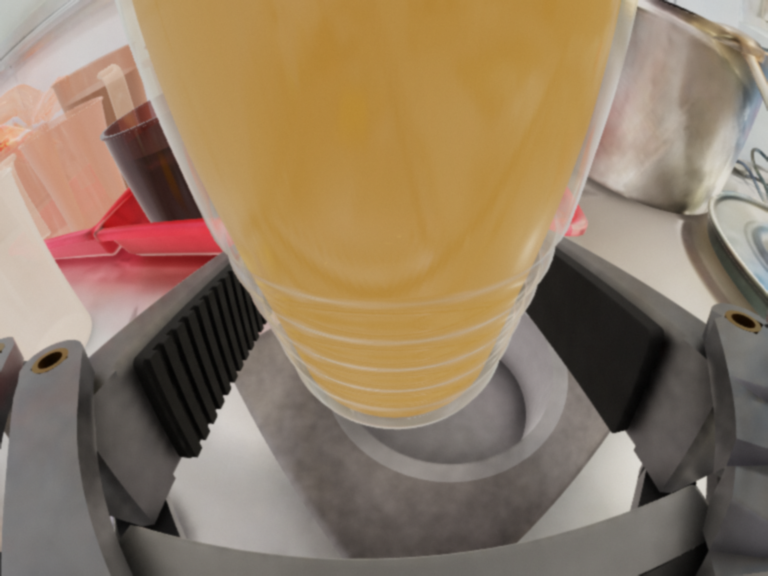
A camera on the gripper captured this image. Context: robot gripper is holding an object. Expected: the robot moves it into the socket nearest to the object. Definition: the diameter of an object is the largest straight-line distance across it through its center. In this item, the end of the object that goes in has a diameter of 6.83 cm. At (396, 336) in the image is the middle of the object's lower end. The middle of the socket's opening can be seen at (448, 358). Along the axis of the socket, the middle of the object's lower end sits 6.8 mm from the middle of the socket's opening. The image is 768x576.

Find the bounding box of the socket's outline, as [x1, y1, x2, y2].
[339, 283, 552, 463]
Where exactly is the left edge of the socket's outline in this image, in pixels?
(340, 354)
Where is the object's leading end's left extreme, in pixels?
(300, 331)
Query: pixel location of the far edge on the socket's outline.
(446, 282)
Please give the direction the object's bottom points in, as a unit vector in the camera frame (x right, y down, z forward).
[0.05, 0.69, 0.72]
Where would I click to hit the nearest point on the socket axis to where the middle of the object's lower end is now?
(450, 346)
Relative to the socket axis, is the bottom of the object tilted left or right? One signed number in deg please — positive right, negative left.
-1
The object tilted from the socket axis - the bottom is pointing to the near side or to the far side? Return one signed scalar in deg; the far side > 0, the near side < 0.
1
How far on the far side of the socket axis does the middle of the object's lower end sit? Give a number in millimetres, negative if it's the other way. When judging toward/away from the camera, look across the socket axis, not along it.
3
